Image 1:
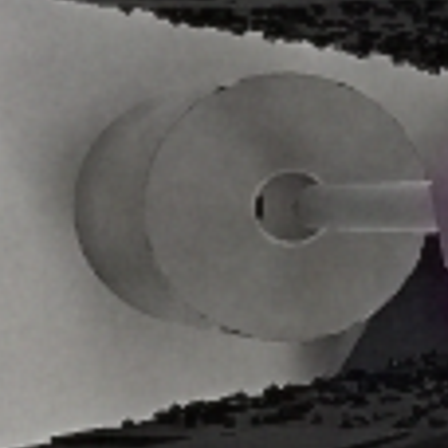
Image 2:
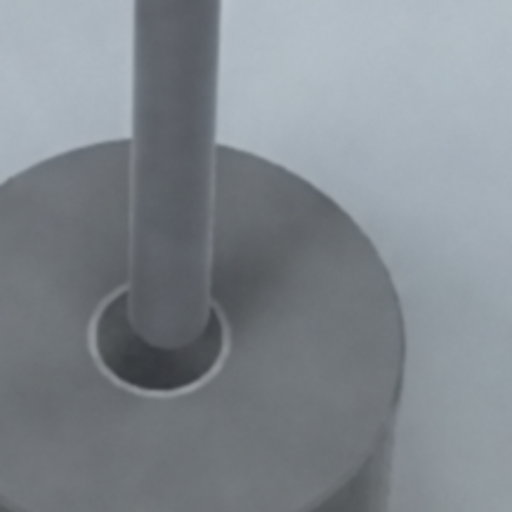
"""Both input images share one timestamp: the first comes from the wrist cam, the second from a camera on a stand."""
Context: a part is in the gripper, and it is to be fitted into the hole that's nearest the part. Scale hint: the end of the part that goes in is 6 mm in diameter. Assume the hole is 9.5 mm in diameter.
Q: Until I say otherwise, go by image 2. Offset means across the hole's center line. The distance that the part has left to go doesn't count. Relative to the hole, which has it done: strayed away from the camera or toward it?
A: toward

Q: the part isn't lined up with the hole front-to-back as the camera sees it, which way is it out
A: forward, toward the camera

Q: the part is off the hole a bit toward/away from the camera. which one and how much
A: toward, 1.4 mm

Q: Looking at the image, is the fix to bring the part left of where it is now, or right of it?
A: The fix is to bring it left.

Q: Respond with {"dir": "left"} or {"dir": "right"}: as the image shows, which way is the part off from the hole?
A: {"dir": "right"}

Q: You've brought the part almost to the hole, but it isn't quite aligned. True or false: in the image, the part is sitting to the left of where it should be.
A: False
